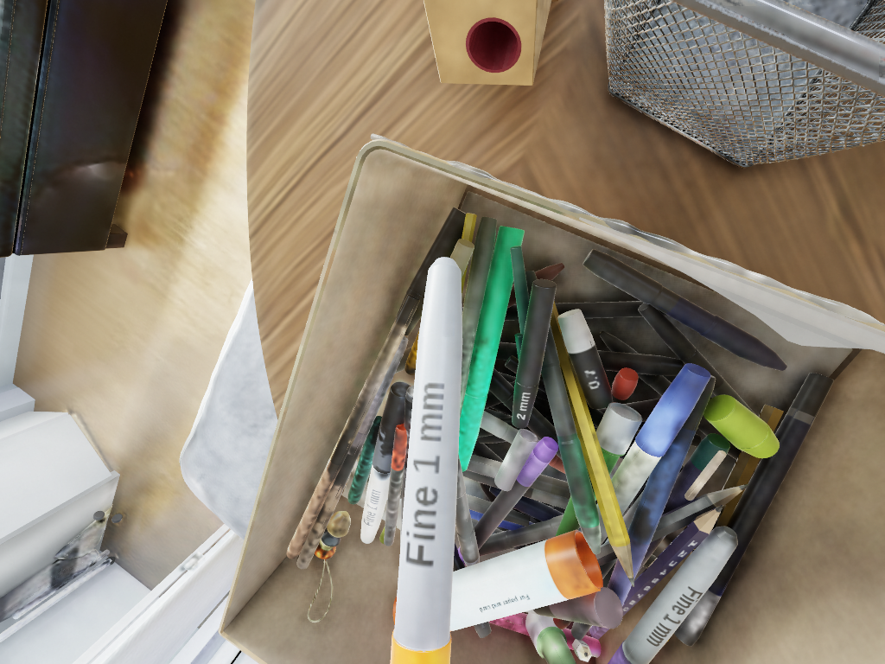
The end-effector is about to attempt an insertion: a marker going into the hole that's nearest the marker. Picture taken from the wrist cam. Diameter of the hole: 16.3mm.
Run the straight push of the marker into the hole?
Not yet. Tilt the marker's rear end 10° left, pivoting on its leading end. Move the marker 1.8 mm left and 7.1 mm farther from the camera. Then push it straight in.

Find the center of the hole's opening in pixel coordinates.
(493, 47)

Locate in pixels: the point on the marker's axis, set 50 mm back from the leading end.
(433, 458)

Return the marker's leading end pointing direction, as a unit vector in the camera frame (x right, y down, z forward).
[0.06, -0.97, 0.23]

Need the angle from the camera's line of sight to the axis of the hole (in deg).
40°

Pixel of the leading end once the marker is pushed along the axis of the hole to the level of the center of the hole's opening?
(503, 27)
